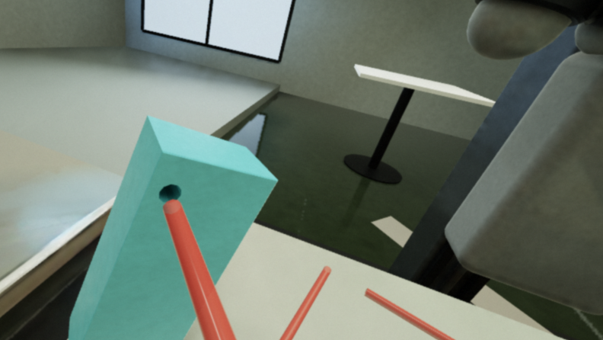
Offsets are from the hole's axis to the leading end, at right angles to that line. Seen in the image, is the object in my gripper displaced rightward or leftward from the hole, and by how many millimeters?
Leftward, 0.8 mm
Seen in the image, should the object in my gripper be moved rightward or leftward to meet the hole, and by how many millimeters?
Rightward, 0.8 mm
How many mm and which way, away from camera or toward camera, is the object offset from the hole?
2.2 mm away from the camera.
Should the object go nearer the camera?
Yes
